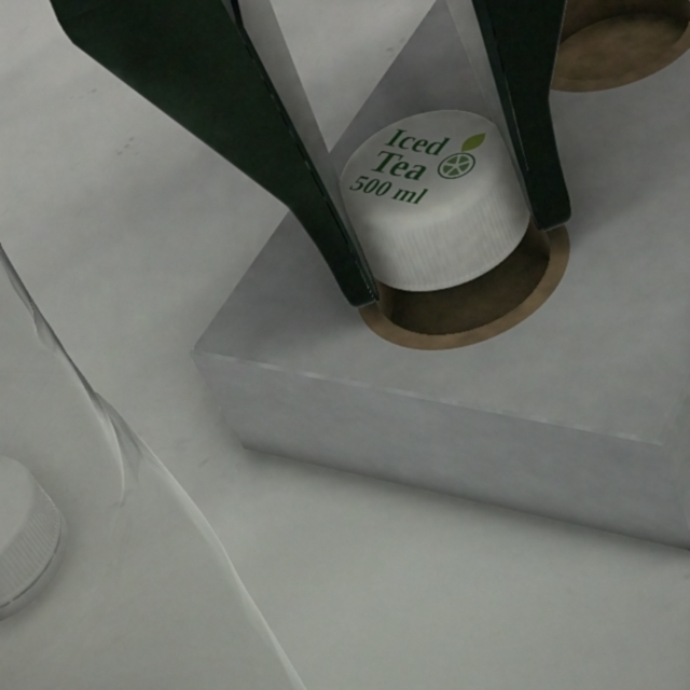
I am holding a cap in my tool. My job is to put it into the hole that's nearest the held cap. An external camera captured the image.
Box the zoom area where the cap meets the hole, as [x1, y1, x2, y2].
[260, 70, 610, 420]
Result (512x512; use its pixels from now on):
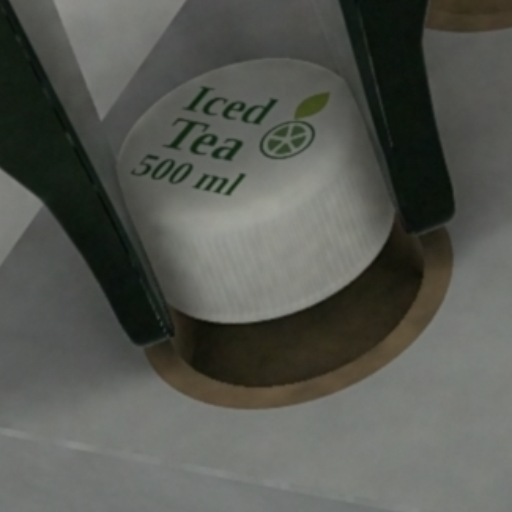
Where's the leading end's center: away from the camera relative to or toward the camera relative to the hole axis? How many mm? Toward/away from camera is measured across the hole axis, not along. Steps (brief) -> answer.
Leading end at (270, 232), hole at (293, 288)
Gap along the axis ≈ 2.6 mm
Pushed straight in, it lands at (276, 248)
Its miss has a component of 43.4 px away from the camera
Scale that way ≈ 5.48 px/mm
Offset = 43.4 / 5.48 = 7.9 mm
=> away, 7.9 mm
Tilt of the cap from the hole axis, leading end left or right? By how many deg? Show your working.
Leading end at (270, 232)
10 mm back along its center line: (246, 170)
If it were straight, that would be at (245, 171)
The difference has a component of 1.1 px right
At about 8.59 px/mm, that's 1.1 / 8.59 = 0.1 mm
Its upper end leans asin(0.1 / 10) = 1° that way, so its leading end points left
=> left, 1 degree
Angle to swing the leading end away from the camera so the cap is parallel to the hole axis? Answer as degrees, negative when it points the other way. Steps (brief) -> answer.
If it were straight, the cap would be seen about 50° from end-on
It's seen about 51° from end-on
Its upper end leans 51 - 50 = 1° away from the camera, so its leading end points toward the camera
=> +1
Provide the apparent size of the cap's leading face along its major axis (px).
257 px
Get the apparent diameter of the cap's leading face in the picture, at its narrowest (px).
161 px
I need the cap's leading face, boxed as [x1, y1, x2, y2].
[149, 147, 395, 323]
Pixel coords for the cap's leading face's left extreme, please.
(151, 279)
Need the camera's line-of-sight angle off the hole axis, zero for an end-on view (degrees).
49 degrees
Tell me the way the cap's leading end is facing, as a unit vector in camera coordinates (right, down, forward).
[0.32, 0.68, 0.66]
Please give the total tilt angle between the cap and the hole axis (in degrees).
1 degree
